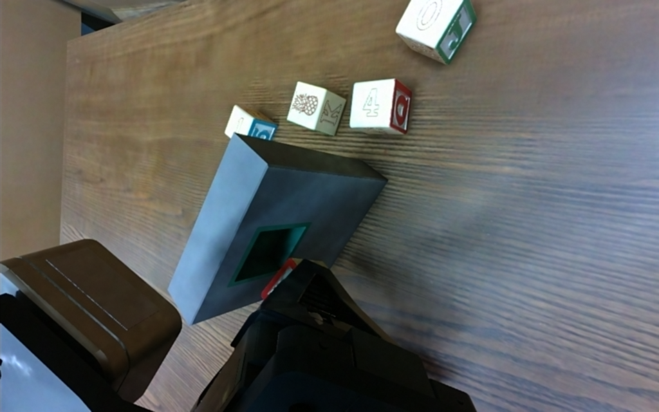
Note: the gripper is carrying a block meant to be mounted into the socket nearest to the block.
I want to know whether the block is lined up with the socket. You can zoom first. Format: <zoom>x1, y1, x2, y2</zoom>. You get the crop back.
<zoom>210, 200, 360, 350</zoom>
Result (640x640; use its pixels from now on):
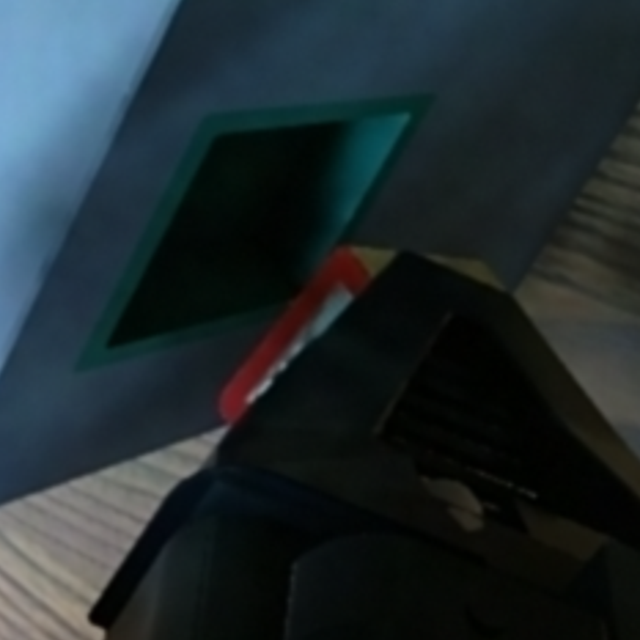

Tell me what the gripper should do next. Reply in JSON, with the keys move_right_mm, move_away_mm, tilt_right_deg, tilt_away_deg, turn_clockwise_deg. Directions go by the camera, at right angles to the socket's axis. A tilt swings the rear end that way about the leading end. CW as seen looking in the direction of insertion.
{"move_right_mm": -0.2, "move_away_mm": -16.5, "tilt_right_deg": 6, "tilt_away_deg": 6, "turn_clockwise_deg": -10}

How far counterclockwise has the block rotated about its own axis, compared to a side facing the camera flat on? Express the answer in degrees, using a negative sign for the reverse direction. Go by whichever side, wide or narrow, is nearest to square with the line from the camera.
31
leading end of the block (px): (352, 324)
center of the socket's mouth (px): (265, 225)
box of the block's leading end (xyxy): [213, 238, 479, 400]
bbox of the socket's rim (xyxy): [103, 112, 412, 349]
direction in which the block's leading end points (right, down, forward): [-0.57, -0.61, 0.56]
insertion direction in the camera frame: [-0.66, -0.60, 0.45]
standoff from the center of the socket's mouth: 12.1 mm
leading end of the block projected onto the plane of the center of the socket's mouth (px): (301, 265)
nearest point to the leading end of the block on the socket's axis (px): (319, 287)
